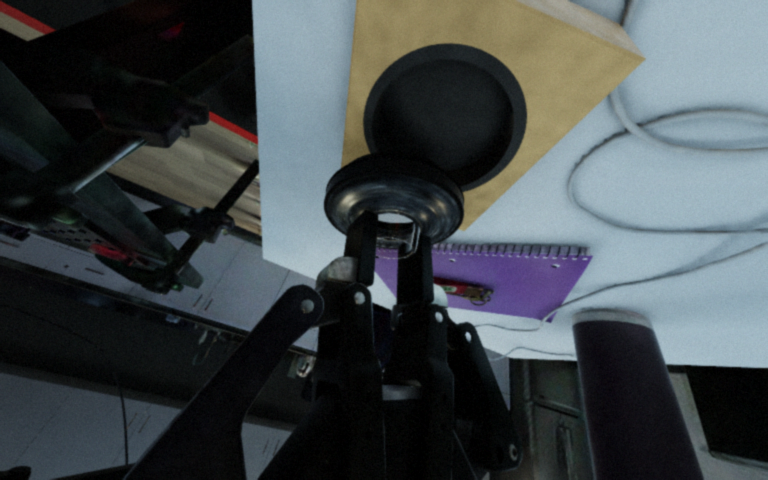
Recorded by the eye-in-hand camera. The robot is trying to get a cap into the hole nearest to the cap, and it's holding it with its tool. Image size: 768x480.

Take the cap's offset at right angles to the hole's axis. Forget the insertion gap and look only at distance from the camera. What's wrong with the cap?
Too far from the camera.
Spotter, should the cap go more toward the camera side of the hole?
Yes
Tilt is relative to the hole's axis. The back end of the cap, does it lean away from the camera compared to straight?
Yes
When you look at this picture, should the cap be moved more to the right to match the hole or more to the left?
right
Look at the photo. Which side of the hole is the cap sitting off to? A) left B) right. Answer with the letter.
A
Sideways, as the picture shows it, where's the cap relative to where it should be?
Too far left
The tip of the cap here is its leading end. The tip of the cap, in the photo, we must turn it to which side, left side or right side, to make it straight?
right
